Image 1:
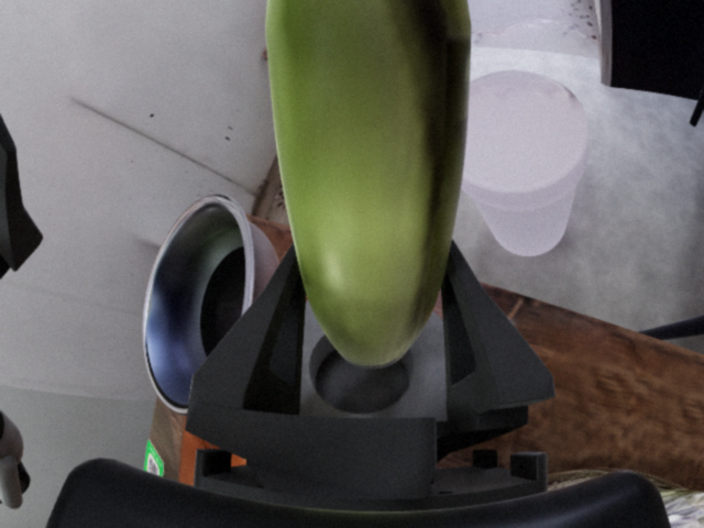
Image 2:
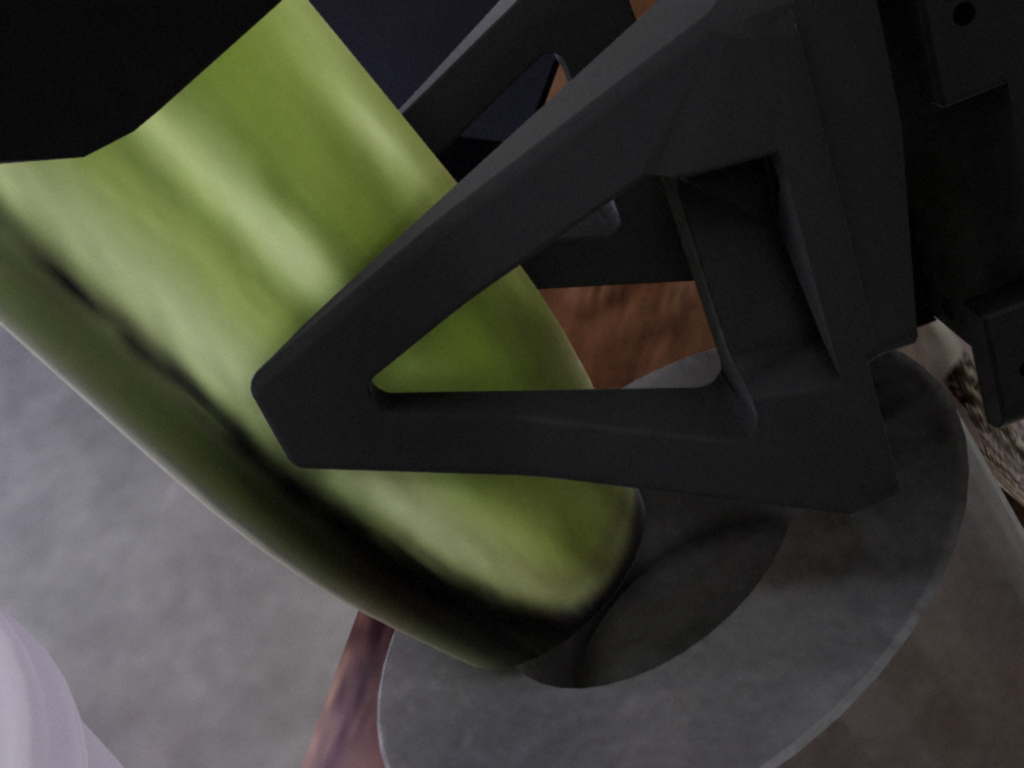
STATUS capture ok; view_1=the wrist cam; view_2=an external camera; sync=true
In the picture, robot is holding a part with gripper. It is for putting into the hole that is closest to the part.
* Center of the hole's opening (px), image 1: (361, 364)
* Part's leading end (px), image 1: (372, 336)
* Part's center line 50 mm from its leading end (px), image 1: (372, 275)
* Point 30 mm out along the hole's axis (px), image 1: (360, 337)
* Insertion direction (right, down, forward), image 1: [0.04, 0.69, 0.72]
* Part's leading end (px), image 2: (546, 569)
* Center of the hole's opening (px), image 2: (638, 549)
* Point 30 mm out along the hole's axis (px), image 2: (544, 427)
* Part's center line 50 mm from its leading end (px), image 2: (364, 378)
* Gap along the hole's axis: 2.7 mm
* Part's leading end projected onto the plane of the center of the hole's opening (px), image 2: (554, 579)
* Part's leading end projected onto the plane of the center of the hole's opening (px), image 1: (372, 338)

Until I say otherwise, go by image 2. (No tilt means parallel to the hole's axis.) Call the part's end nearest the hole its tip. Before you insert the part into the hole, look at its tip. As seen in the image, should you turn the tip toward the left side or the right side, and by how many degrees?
The left side, 3 degrees

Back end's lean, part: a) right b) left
b

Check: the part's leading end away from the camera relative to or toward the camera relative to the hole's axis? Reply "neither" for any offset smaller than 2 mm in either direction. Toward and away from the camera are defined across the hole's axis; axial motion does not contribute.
Away

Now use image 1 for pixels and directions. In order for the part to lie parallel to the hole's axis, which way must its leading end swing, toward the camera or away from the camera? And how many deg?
Away, 3°

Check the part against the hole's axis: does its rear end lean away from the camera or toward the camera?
Away
